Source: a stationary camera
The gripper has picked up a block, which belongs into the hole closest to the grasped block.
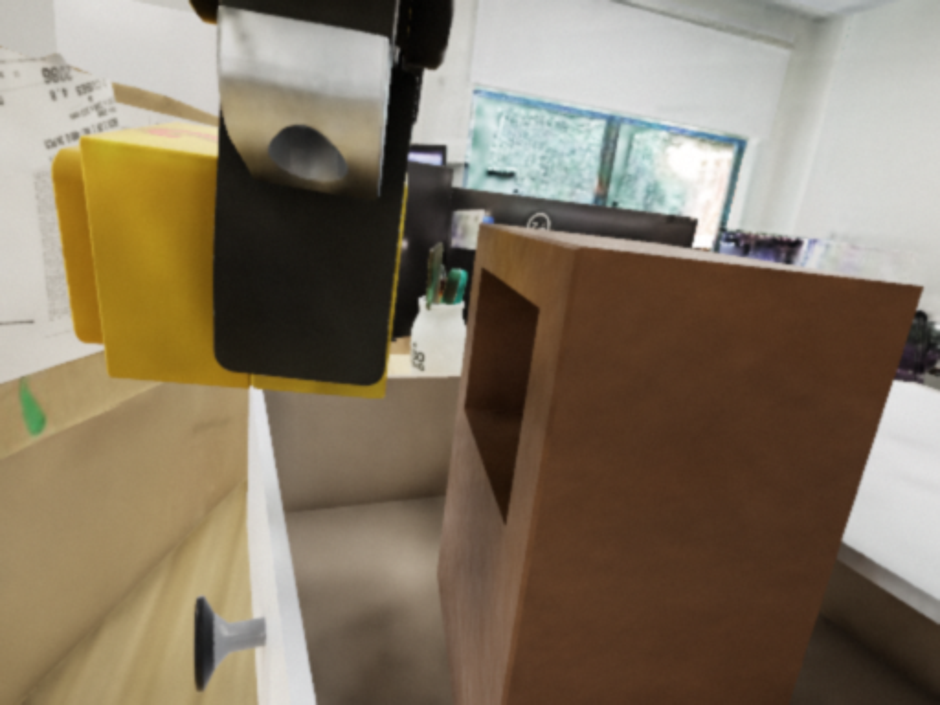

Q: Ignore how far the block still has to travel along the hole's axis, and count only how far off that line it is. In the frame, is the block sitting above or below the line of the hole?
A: Above
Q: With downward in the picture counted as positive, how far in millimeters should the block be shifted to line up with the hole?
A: +20 mm
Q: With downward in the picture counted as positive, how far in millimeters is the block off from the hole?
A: -20 mm
